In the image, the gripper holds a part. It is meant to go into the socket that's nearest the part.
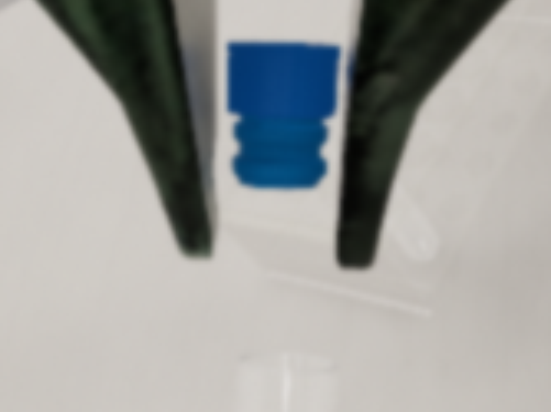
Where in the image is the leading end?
x=278, y=183
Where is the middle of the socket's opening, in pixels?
x=287, y=361
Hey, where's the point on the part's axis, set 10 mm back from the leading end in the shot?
x=281, y=99
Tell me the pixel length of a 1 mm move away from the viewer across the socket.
1.5
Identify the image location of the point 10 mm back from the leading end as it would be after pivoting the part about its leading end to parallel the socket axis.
x=282, y=99
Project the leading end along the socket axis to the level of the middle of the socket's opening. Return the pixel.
x=270, y=360
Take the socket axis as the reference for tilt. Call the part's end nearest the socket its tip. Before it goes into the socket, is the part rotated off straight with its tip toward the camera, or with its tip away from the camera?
It's rotated with its tip away from the camera.
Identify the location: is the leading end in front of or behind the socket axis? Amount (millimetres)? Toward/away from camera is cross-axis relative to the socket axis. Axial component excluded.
0 mm
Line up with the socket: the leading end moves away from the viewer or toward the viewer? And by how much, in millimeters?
0 mm
